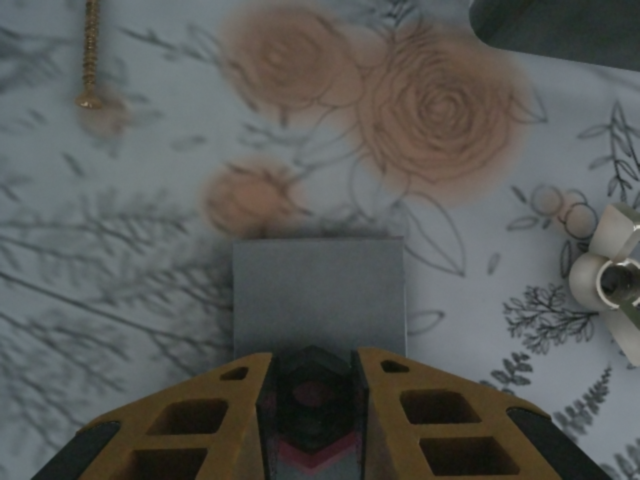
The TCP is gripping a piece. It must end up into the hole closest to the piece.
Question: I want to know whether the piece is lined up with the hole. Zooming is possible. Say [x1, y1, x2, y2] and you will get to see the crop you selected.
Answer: [180, 200, 460, 480]
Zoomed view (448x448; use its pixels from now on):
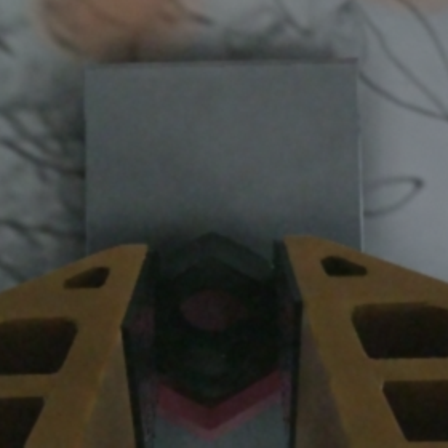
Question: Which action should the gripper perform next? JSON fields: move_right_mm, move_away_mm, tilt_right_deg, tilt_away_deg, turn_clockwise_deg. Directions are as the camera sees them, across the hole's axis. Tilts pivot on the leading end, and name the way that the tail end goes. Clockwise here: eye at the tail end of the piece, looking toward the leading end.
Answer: {"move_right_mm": -0.4, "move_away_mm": 8.4, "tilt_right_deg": -1, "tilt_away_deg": -7, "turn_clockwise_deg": 0}
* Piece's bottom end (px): x=212, y=294
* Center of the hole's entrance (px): x=207, y=348
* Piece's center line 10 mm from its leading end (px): x=212, y=328
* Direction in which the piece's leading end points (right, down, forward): [-0.01, -0.11, 0.99]
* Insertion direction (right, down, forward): [0.00, 0.01, 1.00]
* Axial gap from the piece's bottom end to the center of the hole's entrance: 0.0012 m
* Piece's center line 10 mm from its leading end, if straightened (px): x=211, y=319
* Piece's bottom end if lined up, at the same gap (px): x=207, y=351
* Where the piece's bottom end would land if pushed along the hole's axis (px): x=213, y=291
